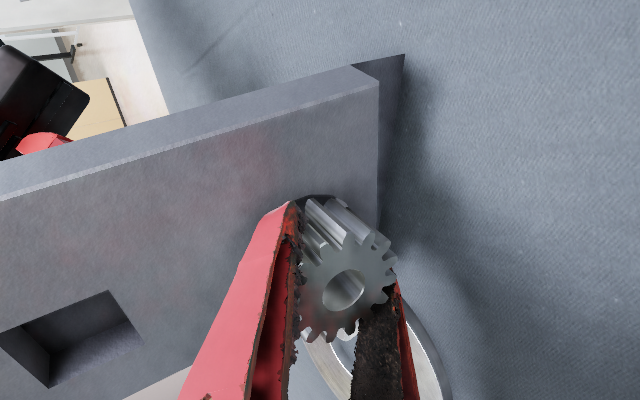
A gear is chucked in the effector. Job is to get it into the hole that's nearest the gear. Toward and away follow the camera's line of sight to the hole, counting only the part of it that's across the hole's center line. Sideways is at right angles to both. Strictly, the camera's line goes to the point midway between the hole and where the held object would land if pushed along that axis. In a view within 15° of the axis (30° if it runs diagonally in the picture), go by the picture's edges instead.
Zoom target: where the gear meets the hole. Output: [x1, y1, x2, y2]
[180, 120, 390, 330]
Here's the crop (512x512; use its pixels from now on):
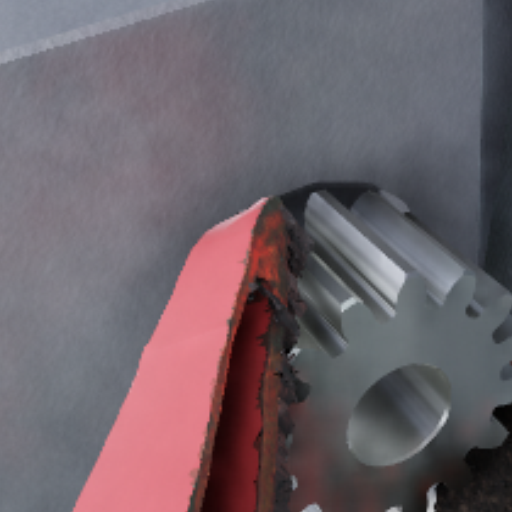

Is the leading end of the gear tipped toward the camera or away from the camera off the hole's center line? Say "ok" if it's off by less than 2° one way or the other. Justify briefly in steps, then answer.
Leading end at (314, 316)
20 mm back along its center line: (380, 392)
If it were straight, that would be at (380, 409)
The difference has a component of 11.9 px toward the camera
At about 4.2 px/mm, that's 11.9 / 4.2 = 2.8 mm
Its rear end leans asin(2.8 / 20) = 8° that way, so its leading end points away from the camera
Final answer: away
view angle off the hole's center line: 49°
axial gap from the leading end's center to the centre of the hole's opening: 4.0 mm
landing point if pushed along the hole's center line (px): (302, 300)
